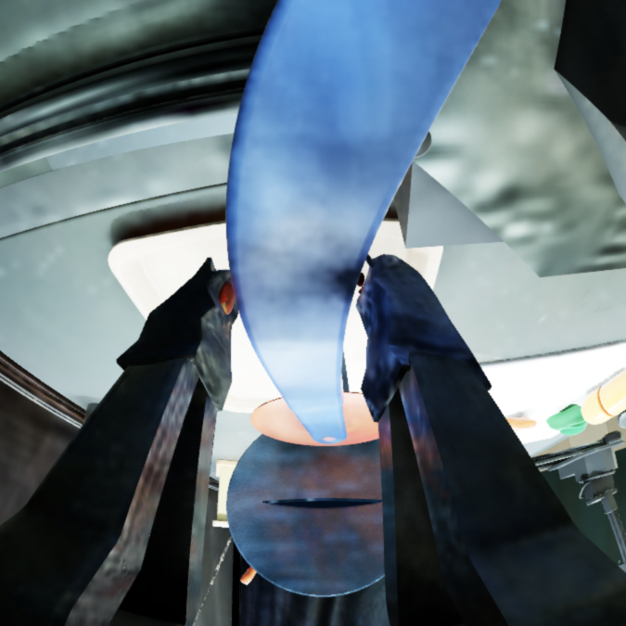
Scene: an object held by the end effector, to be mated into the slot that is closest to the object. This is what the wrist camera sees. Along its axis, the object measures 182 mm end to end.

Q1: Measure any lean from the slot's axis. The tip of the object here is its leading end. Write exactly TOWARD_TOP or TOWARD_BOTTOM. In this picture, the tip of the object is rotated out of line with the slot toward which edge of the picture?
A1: TOWARD_BOTTOM
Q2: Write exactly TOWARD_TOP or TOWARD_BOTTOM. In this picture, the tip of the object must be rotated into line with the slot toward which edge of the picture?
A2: TOWARD_TOP
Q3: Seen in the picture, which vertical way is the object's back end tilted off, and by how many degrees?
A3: Up, 4°
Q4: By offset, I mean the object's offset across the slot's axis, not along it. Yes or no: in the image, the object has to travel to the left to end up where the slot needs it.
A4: Yes
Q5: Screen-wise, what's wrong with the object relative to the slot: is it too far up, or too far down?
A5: It's too far up on the screen.
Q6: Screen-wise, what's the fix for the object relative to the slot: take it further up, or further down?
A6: Take it further down on the screen.
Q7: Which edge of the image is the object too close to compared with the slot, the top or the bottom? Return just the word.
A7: top
